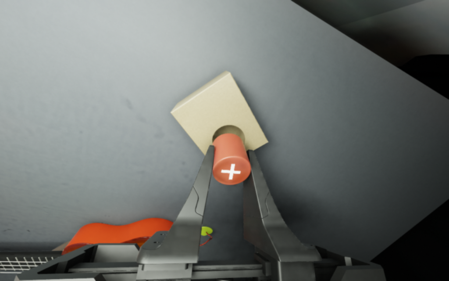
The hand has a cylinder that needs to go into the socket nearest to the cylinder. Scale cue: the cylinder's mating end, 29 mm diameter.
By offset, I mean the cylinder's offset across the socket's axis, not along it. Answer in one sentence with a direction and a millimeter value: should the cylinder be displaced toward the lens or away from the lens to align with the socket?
It should be displaced 2.0 mm toward the lens.
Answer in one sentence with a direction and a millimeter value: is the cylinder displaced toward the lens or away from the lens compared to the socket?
It is displaced 2.0 mm away from the lens.
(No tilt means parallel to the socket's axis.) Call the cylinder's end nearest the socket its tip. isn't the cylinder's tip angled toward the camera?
yes
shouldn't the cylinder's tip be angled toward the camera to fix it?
no
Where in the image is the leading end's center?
(227, 146)
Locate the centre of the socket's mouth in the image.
(228, 140)
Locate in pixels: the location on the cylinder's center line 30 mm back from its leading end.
(232, 169)
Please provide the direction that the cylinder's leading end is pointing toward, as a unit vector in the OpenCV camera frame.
[-0.10, -0.54, 0.84]
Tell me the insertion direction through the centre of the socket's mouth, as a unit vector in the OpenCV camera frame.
[-0.09, -0.43, 0.90]
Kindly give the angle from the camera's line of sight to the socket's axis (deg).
26.5 deg
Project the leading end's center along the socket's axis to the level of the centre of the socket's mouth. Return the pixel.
(227, 142)
